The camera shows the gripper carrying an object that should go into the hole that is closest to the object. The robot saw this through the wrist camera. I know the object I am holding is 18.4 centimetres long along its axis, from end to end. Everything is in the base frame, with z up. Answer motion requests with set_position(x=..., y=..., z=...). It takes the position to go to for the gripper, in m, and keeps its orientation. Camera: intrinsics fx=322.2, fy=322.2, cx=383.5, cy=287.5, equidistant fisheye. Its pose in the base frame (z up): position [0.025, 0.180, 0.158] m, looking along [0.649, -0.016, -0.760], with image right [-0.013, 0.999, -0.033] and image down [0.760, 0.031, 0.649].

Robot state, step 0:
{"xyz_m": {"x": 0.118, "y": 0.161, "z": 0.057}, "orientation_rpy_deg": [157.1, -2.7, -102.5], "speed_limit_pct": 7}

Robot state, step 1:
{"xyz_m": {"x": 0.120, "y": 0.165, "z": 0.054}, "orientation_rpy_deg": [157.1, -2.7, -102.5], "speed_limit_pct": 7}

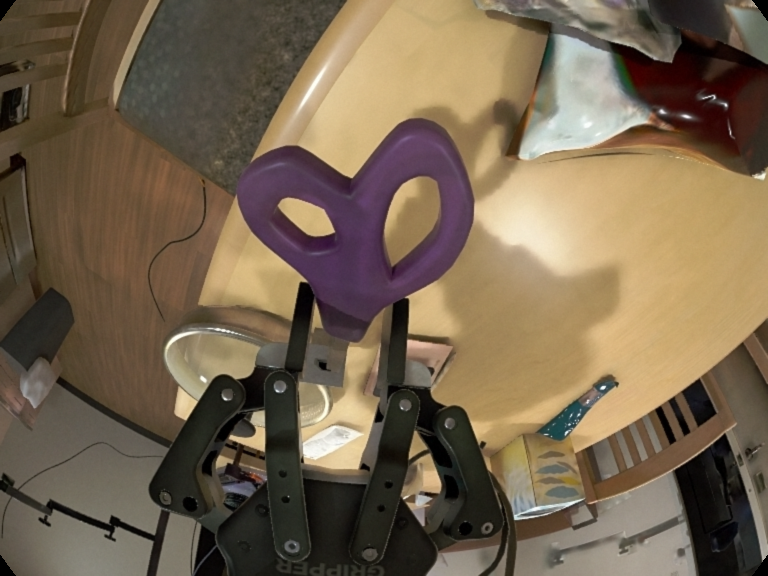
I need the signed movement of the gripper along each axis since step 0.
{"x": 0.002, "y": 0.004, "z": -0.003}
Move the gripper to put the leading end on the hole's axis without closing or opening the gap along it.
set_position(x=0.117, y=0.159, z=0.051)
